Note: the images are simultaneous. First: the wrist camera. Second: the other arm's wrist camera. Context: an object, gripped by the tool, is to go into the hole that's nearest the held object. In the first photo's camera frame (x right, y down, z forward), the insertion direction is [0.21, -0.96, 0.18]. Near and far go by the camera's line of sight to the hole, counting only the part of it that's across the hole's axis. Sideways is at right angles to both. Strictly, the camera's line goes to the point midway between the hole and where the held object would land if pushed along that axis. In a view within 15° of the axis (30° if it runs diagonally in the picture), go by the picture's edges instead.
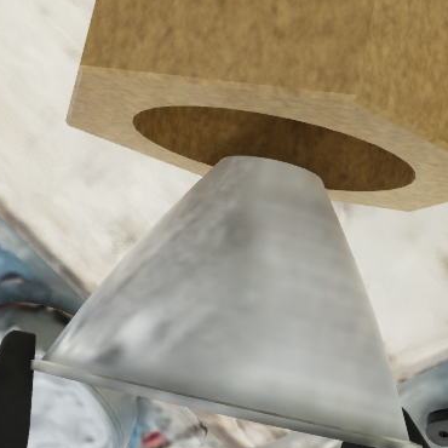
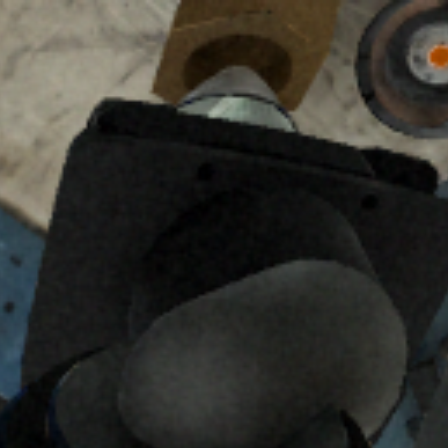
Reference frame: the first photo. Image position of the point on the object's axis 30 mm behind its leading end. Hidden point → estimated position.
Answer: [223, 401]
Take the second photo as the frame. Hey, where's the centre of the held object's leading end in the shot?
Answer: [236, 79]
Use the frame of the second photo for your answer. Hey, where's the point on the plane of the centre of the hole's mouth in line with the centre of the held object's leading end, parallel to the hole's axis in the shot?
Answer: [237, 75]
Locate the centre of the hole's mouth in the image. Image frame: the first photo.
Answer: [272, 153]
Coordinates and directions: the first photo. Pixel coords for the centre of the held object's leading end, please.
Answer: [270, 172]
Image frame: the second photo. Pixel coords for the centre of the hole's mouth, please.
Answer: [236, 72]
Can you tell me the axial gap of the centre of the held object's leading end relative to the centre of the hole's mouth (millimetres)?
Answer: 2 mm
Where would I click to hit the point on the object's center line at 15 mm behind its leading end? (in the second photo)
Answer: [229, 110]
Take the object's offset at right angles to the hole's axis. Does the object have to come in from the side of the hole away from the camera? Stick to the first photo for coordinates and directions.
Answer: Yes
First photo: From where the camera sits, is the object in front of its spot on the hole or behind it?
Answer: behind
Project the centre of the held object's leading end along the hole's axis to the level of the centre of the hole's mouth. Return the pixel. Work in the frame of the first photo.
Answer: [274, 156]
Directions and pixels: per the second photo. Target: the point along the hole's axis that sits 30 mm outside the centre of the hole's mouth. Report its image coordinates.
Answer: [222, 137]
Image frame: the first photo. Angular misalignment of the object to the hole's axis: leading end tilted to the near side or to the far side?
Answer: Far side
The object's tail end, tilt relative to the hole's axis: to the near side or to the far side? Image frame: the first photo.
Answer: Near side
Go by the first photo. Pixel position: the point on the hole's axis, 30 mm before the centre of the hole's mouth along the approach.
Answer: [224, 383]
